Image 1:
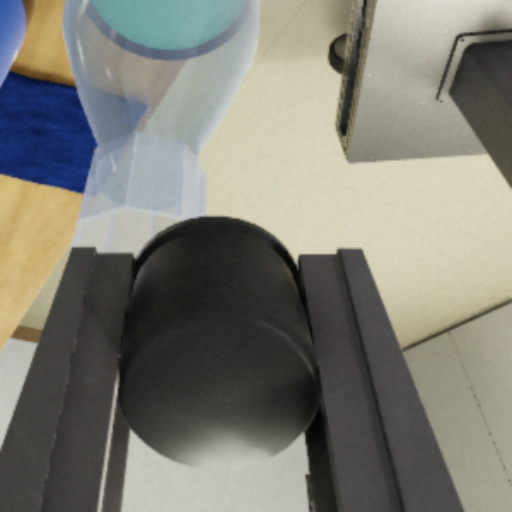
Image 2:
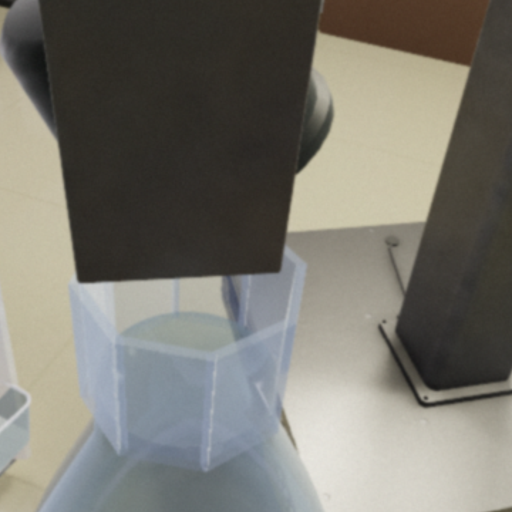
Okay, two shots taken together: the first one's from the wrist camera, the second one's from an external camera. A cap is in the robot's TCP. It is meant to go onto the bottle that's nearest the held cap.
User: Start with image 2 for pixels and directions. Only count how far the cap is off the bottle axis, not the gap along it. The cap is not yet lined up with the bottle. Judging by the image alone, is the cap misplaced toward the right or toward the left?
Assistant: Toward the right
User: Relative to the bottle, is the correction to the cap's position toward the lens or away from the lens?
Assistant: Toward the lens
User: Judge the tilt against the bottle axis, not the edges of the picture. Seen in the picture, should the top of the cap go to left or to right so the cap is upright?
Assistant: right
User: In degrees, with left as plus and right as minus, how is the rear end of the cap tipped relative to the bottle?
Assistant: +24.6°
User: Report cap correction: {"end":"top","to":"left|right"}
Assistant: {"end":"top","to":"right"}
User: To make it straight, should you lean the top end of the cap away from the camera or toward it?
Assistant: away
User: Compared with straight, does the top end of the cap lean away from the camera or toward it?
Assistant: toward
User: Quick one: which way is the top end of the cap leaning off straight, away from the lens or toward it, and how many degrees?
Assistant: Toward the lens, 3.2°
